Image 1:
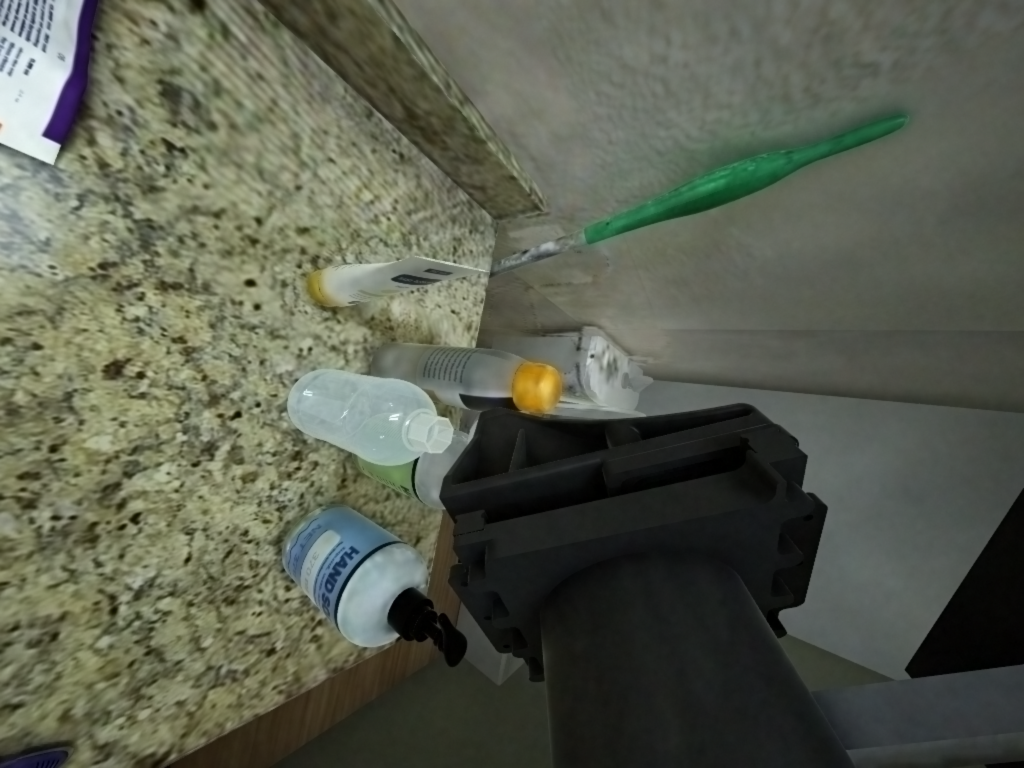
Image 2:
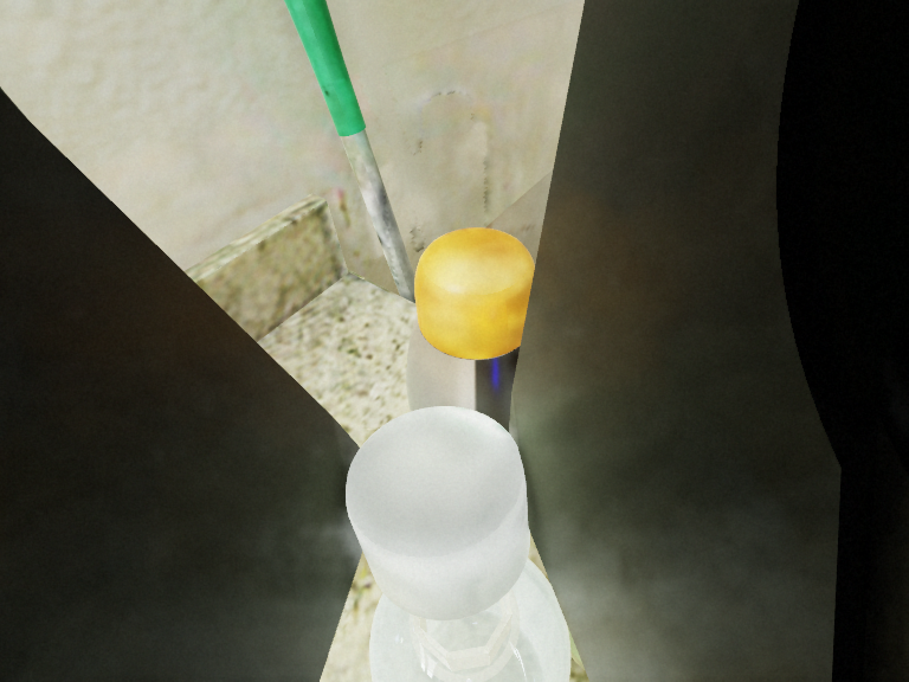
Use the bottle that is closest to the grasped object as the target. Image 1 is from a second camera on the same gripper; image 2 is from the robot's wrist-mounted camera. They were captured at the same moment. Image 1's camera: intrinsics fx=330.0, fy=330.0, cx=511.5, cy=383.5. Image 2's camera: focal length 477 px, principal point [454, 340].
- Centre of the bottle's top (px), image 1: [439, 435]
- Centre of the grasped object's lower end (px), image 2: [448, 534]
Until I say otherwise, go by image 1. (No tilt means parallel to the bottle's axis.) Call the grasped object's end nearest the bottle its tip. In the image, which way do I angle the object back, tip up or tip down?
Tip up
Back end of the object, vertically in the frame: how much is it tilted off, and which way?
9.6°, up
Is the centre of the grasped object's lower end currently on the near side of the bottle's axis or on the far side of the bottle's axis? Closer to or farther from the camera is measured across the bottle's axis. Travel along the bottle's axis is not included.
Far side
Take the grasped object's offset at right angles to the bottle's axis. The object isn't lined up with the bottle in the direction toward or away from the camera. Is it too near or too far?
Too far
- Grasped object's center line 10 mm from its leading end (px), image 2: [440, 502]
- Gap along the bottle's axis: 33.0 mm
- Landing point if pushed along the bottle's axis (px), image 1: [442, 432]
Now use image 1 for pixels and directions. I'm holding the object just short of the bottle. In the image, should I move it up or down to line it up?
down
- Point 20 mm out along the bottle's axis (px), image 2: [454, 573]
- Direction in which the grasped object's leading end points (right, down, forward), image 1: [-0.87, 0.03, 0.48]
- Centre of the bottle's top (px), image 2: [460, 599]
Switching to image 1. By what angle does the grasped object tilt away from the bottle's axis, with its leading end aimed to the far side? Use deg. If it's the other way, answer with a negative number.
-4.8
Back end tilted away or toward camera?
away
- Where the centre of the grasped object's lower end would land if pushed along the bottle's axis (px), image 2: [459, 585]
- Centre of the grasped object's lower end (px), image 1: [482, 443]
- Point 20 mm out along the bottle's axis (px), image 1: [462, 442]
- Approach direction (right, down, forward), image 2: [0.07, 0.66, 0.75]
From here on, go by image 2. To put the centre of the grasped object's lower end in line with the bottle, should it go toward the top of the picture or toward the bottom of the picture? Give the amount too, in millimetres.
2.9 mm down
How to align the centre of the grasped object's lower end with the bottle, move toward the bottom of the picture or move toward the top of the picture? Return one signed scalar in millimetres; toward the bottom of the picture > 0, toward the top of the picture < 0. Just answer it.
2.9
